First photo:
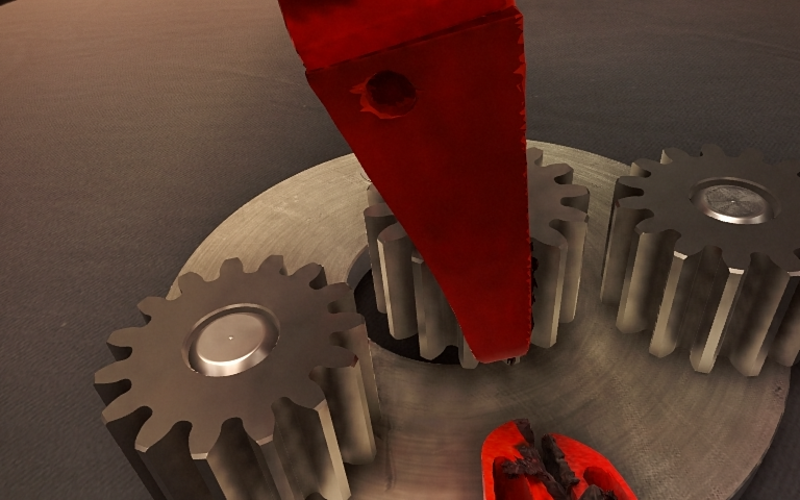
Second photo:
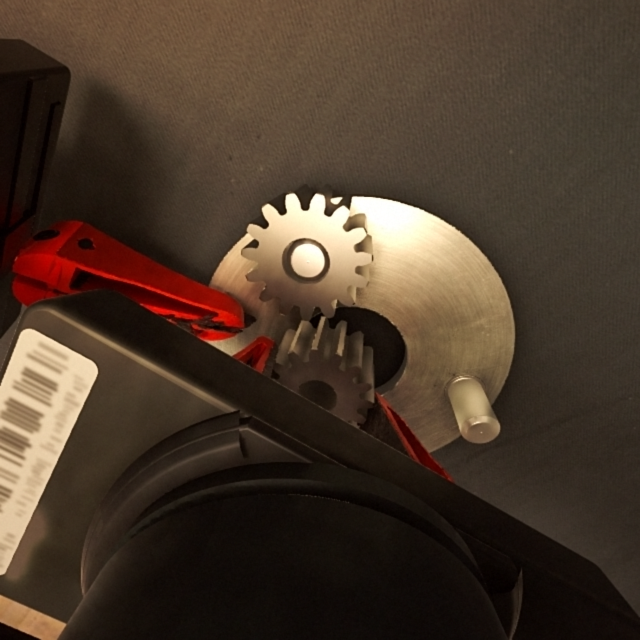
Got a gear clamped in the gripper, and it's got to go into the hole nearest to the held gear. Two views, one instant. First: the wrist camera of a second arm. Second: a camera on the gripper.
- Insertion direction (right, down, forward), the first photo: [0.09, 0.78, 0.62]
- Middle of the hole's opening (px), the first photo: (452, 279)

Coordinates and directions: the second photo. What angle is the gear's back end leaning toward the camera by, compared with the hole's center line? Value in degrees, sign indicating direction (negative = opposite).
0
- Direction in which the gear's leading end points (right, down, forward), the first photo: [0.08, 0.76, 0.64]
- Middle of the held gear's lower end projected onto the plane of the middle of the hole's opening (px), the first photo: (474, 306)
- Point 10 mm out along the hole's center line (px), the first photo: (451, 245)
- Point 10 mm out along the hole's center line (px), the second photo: (348, 371)
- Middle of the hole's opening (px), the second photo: (349, 358)
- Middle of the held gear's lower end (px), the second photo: (325, 359)
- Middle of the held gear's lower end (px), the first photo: (474, 292)
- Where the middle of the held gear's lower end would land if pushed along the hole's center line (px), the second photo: (326, 354)

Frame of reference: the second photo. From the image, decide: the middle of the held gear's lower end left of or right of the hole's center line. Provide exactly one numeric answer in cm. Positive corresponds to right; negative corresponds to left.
-1.0
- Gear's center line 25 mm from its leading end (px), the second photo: (317, 396)

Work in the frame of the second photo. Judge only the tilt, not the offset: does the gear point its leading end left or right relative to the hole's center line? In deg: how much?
Right, 1°
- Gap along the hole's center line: 0.4 cm
